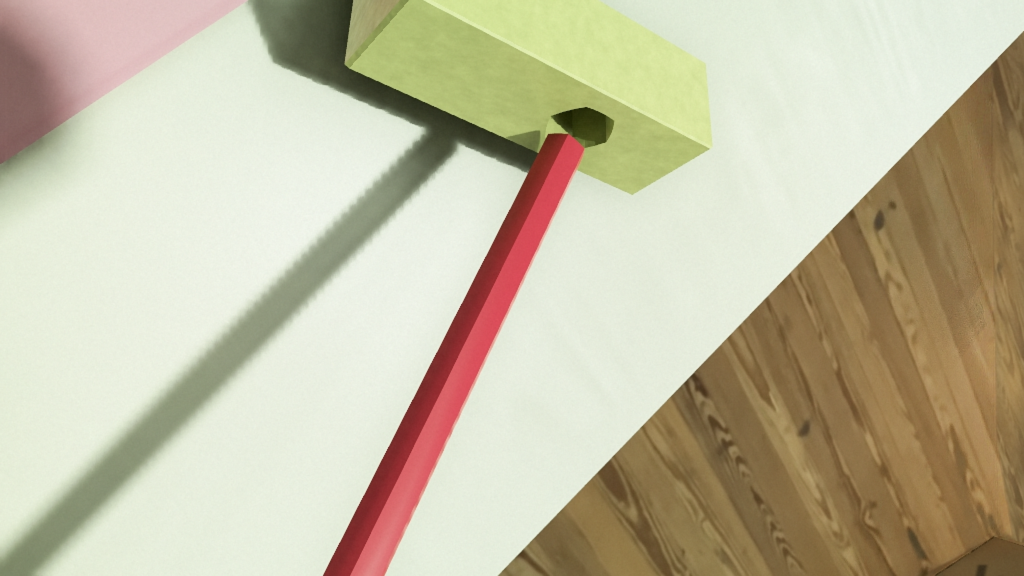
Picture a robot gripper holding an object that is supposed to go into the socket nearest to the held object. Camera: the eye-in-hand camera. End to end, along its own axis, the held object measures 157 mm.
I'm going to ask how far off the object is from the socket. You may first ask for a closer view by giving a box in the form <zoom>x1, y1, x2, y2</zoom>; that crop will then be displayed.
<zoom>460, 40, 680, 260</zoom>
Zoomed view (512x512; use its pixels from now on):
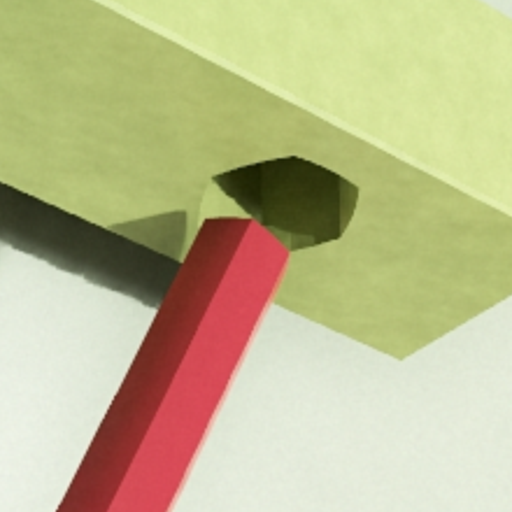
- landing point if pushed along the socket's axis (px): (242, 220)
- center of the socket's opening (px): (277, 207)
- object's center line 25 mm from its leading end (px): (128, 485)

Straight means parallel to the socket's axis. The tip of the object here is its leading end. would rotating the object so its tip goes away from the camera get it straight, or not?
no

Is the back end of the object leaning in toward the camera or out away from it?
toward
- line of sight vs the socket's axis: 54 deg
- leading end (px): (242, 251)

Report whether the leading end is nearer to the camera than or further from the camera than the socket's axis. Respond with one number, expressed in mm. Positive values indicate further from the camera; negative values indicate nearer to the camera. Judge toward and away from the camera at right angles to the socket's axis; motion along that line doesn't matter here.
1.7

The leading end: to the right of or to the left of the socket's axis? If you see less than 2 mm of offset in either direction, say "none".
left

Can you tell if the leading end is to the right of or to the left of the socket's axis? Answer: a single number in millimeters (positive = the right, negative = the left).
-2.9

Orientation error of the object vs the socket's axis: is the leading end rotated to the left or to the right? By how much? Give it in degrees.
right, 20 deg
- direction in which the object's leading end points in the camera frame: [0.38, -0.79, 0.49]
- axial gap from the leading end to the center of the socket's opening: 3.1 mm
